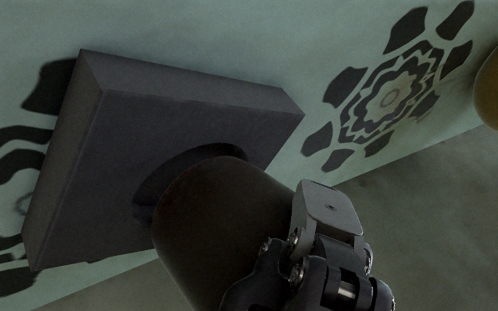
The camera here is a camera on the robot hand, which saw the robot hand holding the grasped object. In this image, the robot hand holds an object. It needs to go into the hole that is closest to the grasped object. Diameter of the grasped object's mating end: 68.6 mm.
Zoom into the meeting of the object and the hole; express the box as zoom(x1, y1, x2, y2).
zoom(50, 71, 290, 311)
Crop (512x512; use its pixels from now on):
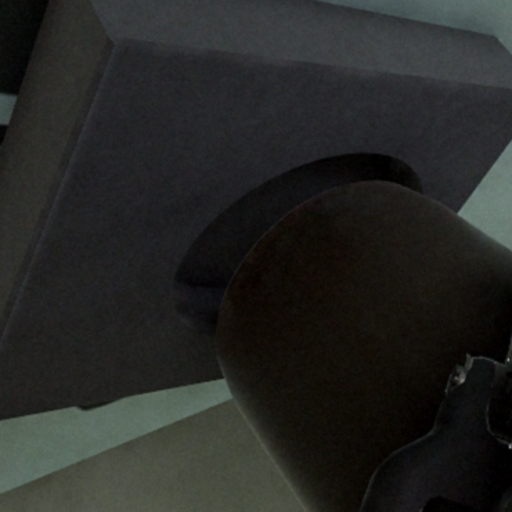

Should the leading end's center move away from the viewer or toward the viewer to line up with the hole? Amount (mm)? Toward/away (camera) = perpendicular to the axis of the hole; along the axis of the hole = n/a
0.3 mm away

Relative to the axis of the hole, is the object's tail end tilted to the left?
No

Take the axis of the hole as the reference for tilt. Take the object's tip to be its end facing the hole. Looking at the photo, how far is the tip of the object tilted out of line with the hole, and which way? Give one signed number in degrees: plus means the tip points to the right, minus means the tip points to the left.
-12°

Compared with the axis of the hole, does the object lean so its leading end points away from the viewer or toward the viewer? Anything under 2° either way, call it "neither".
Away

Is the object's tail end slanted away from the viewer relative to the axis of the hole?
No
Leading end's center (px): (329, 290)
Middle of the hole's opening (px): (306, 252)
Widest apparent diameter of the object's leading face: 260 px
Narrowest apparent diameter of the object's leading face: 159 px
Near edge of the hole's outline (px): (265, 181)
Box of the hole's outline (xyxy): [173, 153, 422, 337]
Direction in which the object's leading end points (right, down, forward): [-0.63, -0.47, 0.62]
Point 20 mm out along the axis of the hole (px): (341, 312)
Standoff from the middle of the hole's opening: 13.1 mm
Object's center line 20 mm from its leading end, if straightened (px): (366, 354)
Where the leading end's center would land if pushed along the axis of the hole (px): (306, 250)
